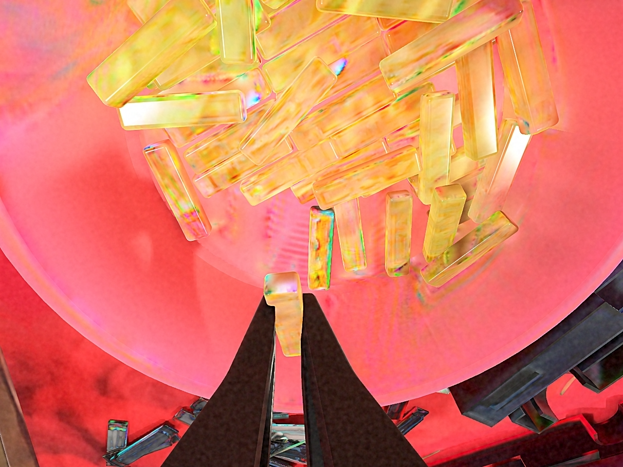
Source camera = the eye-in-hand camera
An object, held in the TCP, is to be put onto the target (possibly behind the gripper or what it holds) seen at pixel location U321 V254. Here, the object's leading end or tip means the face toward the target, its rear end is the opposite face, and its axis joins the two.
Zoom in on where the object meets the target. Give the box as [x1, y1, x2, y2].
[90, 110, 410, 430]
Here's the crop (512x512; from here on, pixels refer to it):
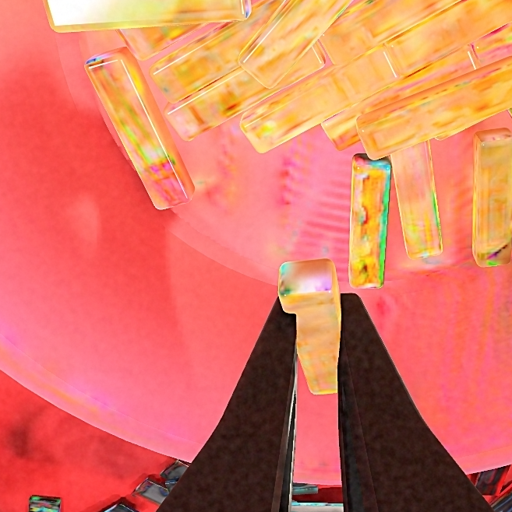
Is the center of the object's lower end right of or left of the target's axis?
left
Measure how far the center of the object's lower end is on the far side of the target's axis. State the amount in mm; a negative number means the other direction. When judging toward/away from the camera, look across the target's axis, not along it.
-5
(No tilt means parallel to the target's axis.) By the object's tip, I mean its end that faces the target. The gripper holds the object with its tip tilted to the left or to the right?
The tip is tilted to the right.
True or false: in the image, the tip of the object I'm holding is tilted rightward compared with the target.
True
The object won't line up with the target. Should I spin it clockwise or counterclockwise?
Spin it 8° clockwise.
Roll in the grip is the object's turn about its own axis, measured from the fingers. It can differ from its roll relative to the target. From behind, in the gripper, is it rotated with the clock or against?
against
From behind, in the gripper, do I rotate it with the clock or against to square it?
with
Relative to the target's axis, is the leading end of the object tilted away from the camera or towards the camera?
towards
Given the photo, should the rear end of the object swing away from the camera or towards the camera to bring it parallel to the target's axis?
towards
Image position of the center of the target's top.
(370, 231)
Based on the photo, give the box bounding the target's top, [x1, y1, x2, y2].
[349, 163, 392, 291]
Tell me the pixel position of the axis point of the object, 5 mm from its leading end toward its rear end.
(320, 340)
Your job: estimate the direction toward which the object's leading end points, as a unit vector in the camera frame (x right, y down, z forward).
[-0.06, -0.72, 0.69]
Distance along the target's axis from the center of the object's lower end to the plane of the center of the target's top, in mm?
35 mm
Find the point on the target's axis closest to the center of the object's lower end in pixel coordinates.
(387, 329)
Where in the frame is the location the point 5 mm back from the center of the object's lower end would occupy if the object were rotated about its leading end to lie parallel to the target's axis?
(320, 334)
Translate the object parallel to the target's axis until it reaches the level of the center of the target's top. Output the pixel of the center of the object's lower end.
(317, 219)
